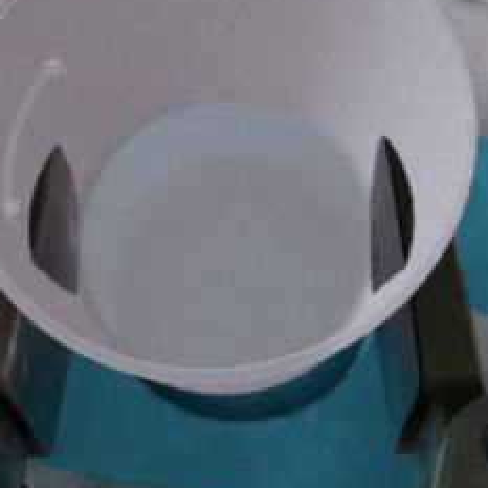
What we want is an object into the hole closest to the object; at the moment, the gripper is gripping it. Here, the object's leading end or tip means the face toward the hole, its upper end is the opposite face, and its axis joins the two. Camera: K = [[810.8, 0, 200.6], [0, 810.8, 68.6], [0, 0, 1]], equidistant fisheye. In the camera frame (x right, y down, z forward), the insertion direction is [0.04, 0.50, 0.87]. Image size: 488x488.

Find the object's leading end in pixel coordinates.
[225, 237]

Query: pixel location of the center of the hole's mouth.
[242, 282]

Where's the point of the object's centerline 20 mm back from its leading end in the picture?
[220, 198]

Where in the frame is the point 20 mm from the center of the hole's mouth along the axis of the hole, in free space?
[243, 248]

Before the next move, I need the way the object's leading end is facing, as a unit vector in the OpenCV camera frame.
[0.06, 0.42, 0.90]

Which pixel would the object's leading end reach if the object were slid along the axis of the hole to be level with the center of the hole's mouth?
[227, 288]

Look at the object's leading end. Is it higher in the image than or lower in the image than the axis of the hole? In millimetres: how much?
1.0 mm lower

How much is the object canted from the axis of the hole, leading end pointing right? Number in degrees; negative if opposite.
1

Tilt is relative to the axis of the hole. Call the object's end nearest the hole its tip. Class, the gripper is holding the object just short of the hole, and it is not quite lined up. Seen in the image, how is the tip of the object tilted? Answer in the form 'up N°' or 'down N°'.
up 5°

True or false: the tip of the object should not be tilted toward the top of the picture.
True
